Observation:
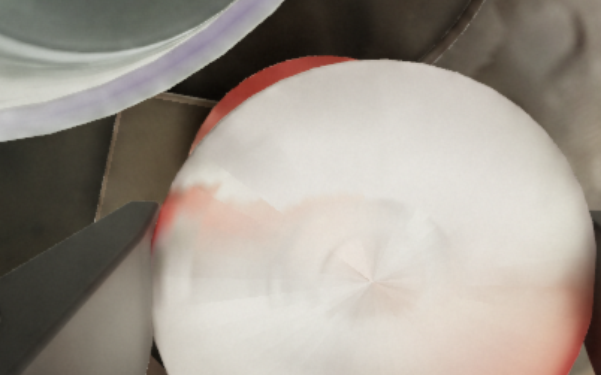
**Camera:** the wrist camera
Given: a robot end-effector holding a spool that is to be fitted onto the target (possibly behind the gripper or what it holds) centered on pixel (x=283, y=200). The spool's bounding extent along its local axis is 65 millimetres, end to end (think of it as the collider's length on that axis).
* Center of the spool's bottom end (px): (319, 190)
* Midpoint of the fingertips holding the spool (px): (348, 242)
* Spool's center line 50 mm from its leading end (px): (350, 252)
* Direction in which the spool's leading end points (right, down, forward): [0.00, -0.10, 0.99]
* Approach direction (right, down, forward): [-0.03, -0.18, 0.98]
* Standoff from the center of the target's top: 5.4 mm
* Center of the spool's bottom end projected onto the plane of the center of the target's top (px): (316, 184)
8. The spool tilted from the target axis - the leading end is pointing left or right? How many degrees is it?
0°
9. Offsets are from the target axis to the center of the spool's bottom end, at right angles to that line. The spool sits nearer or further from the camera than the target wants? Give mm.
Nearer, 1.0 mm.
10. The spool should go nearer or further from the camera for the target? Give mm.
Further, 1.0 mm.
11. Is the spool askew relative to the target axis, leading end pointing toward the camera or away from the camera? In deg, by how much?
Away, 4°
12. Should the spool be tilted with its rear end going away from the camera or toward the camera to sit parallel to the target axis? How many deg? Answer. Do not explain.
Away, 4°
